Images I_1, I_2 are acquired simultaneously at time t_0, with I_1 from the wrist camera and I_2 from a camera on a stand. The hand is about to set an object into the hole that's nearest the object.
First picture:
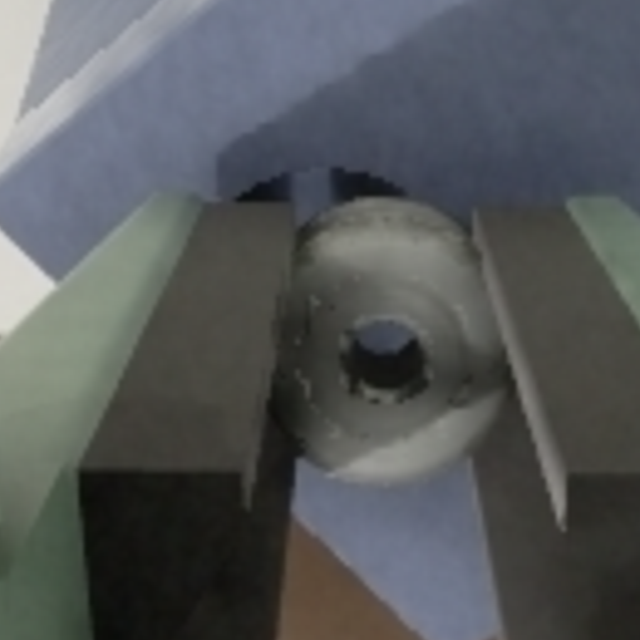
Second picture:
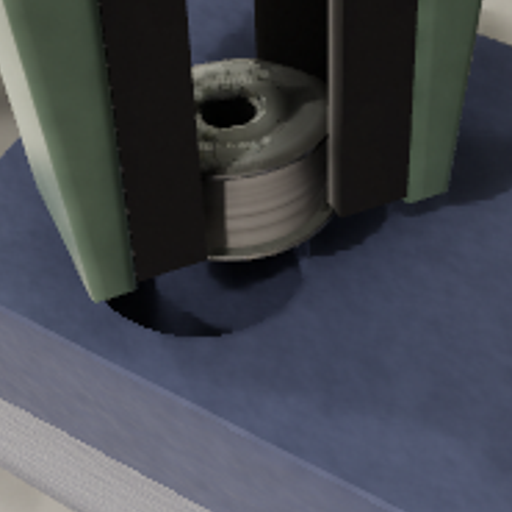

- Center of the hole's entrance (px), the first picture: [326, 299]
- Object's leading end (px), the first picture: [383, 320]
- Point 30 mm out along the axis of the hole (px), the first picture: [327, 500]
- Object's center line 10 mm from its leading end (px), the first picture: [385, 352]
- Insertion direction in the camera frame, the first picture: [-0.03, -0.56, 0.83]
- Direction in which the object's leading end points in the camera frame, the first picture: [0.01, -0.33, 0.94]
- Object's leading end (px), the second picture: [238, 202]
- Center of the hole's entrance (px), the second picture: [195, 243]
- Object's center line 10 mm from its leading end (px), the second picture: [230, 124]
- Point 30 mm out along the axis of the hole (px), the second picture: [201, 34]
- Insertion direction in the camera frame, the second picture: [0.03, 0.61, 0.79]
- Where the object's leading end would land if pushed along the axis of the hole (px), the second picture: [236, 229]
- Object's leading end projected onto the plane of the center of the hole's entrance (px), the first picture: [381, 296]
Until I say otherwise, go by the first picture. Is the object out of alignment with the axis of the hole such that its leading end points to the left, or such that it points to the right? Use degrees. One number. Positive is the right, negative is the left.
1
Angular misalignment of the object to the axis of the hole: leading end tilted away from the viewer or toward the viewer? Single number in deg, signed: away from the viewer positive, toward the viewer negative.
14
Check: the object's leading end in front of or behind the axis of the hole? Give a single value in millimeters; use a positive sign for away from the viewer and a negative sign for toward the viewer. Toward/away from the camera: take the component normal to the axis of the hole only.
0
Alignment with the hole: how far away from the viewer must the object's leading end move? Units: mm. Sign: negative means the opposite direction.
0
